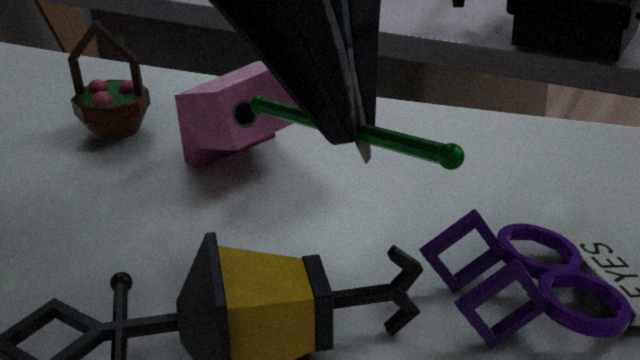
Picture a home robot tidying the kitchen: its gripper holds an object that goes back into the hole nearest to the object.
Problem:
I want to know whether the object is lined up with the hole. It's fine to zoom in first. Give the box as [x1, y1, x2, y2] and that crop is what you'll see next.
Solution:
[220, 50, 330, 160]
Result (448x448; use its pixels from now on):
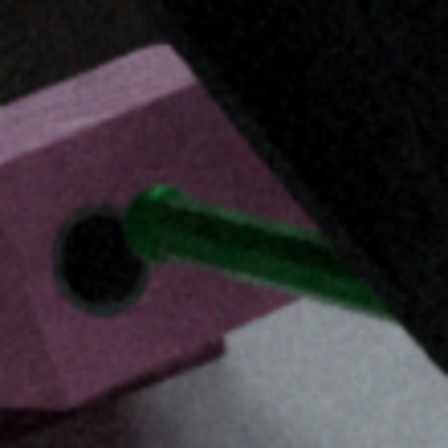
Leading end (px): (141, 218)
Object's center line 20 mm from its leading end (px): (307, 263)
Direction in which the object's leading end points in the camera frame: [-0.59, -0.22, 0.78]
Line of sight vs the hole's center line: 28.5 degrees
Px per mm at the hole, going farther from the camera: 12.6
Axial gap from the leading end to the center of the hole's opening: 6.7 mm
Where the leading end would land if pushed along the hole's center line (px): (94, 220)
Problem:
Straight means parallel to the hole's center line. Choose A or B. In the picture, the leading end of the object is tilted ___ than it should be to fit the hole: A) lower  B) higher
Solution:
B
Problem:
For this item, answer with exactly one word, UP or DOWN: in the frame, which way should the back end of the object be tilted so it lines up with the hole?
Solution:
UP
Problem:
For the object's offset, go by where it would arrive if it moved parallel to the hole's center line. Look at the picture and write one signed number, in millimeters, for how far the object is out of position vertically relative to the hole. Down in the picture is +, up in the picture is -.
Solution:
-2.7 mm
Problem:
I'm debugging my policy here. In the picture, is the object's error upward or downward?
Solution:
Upward
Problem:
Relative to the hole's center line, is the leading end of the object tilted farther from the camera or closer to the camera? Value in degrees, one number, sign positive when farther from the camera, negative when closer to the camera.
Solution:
-2.3
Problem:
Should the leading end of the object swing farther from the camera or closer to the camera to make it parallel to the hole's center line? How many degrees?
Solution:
Farther, 2.3 degrees
